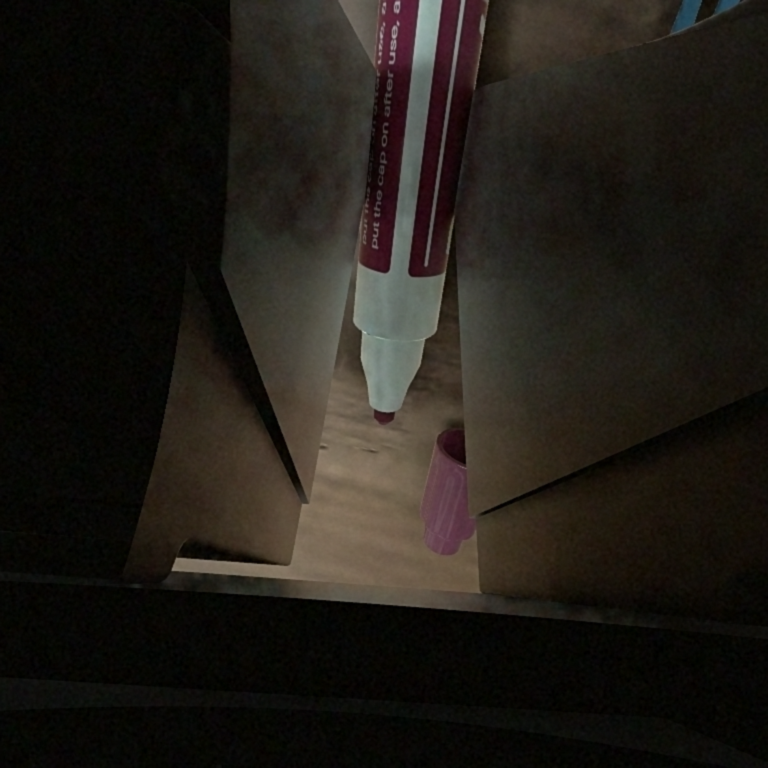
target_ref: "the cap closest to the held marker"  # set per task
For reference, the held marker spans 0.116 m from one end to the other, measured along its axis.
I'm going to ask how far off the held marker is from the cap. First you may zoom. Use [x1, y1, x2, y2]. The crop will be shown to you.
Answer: [250, 110, 690, 550]
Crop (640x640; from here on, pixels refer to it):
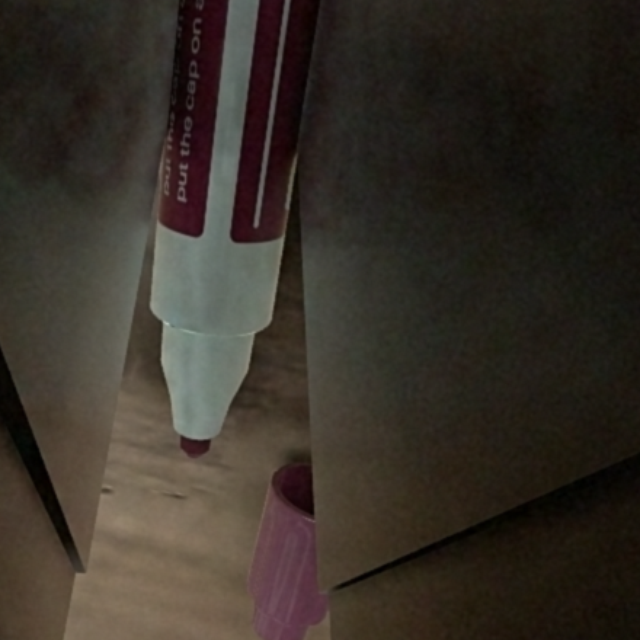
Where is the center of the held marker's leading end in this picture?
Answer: (193, 454)
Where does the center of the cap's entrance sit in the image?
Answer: (321, 491)
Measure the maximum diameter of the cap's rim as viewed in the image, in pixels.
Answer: 89 px
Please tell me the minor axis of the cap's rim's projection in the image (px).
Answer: 48 px
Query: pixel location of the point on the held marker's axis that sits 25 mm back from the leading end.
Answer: (211, 306)
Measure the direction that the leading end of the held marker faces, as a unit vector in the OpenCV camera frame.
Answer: [-0.10, 0.87, 0.48]
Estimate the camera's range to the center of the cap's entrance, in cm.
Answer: 12.3 cm
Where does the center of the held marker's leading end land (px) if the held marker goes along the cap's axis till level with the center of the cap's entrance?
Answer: (190, 472)
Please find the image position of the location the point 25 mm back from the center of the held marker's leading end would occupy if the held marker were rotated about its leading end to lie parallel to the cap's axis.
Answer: (223, 308)
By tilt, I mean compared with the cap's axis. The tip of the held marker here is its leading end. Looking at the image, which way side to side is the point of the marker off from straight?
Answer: Right
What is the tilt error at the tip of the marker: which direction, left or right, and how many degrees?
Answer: Right, 4°
